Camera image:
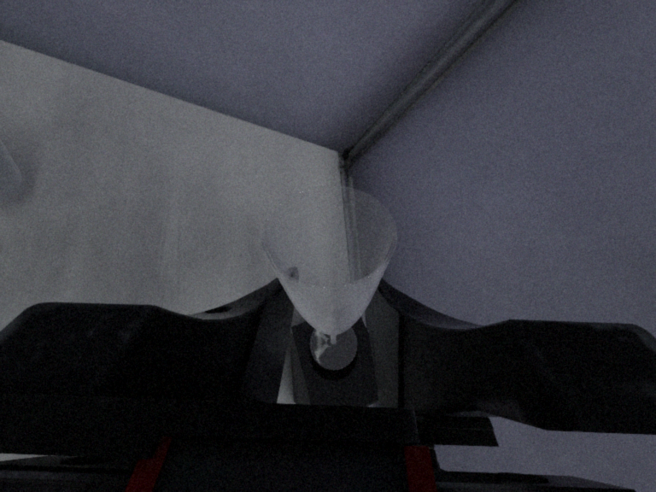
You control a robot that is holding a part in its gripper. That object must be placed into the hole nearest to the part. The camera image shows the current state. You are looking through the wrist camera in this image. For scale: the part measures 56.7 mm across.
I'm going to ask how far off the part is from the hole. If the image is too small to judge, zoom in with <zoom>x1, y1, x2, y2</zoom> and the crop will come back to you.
<zoom>240, 180, 460, 400</zoom>
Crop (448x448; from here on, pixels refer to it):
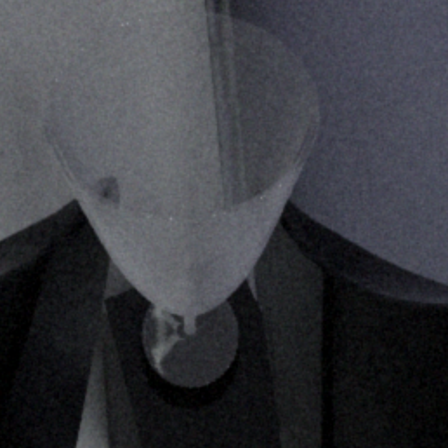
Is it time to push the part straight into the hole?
Not yet. Tilt the part's back end 3° up in the image, pivoting on its leading end. Move the part 1 mm left and 9 mm down in the image. Then push it straight in.
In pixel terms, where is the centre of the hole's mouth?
[189, 349]
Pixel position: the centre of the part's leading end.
[190, 331]
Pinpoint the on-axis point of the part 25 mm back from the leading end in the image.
[189, 320]
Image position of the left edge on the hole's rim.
[140, 350]
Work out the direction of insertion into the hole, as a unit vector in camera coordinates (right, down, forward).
[0.03, 0.65, 0.76]
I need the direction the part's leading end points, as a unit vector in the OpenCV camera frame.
[0.03, 0.60, 0.80]
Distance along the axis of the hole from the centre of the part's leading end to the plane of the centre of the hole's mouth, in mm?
Hard to tell from nearly end-on: roughly 0 to 22 mm. A side view would settle it.
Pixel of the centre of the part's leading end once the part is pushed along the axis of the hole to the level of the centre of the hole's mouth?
[190, 333]
